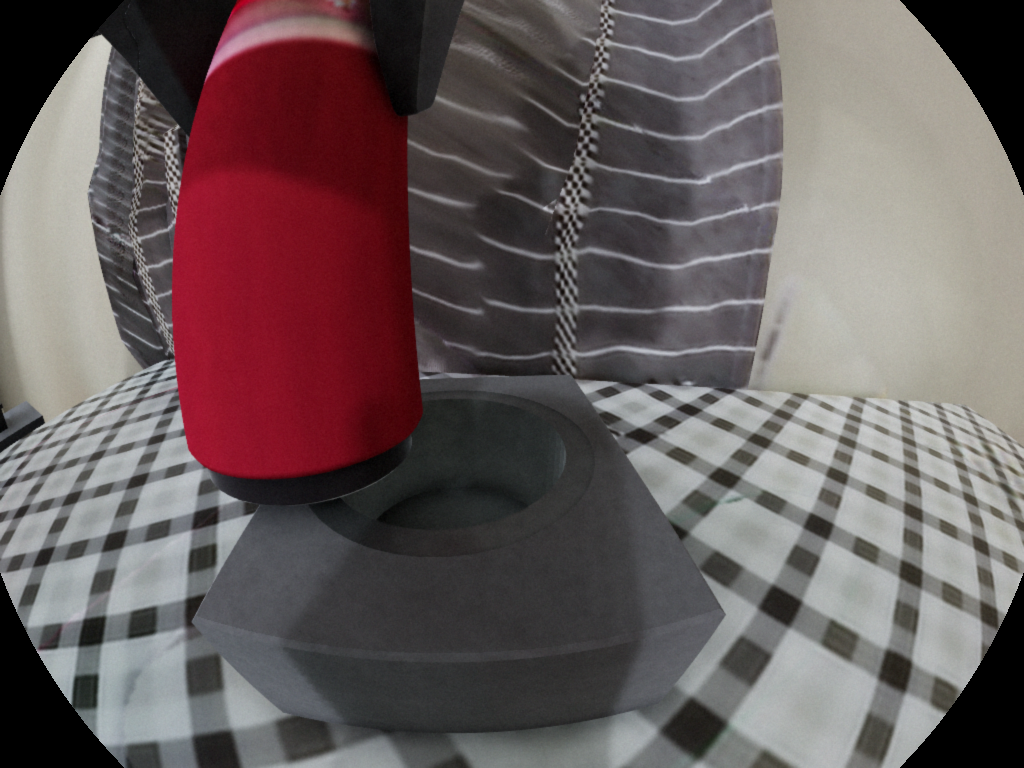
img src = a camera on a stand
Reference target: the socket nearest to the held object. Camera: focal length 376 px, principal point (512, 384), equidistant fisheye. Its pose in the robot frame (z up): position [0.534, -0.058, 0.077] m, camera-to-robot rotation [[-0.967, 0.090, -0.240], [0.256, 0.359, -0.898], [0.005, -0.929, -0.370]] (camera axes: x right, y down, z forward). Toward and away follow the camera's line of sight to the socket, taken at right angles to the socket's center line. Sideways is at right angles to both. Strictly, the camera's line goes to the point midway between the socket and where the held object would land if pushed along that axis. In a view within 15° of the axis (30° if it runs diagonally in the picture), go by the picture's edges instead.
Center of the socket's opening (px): (445, 447)
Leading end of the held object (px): (309, 451)
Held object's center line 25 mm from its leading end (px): (293, 331)
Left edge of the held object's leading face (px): (215, 460)
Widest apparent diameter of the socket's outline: 238 px
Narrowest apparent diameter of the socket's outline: 130 px
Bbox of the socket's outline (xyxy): [328, 398, 565, 529]
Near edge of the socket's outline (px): (487, 523)
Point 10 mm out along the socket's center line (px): (442, 405)
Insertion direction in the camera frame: [-0.01, 0.93, 0.37]
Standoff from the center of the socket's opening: 0.3 cm
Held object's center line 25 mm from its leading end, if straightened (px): (284, 335)
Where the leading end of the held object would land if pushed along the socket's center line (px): (312, 464)

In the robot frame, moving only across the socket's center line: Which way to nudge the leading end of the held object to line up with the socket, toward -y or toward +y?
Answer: -y

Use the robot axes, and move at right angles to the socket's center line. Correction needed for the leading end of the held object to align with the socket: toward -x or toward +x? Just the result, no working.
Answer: -x

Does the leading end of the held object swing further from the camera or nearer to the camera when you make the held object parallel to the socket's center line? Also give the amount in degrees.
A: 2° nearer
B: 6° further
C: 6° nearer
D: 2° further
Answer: B

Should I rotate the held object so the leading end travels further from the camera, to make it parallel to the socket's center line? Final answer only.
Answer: Yes

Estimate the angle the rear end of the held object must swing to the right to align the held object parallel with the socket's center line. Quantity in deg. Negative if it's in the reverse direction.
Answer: -3

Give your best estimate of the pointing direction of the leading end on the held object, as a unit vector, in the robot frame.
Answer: [0.04, 0.11, -0.99]

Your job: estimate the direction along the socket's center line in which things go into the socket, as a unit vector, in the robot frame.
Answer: [0.00, 0.00, -1.00]

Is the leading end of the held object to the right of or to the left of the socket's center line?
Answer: Left

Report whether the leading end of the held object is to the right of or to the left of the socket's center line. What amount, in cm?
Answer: 2.9 cm left
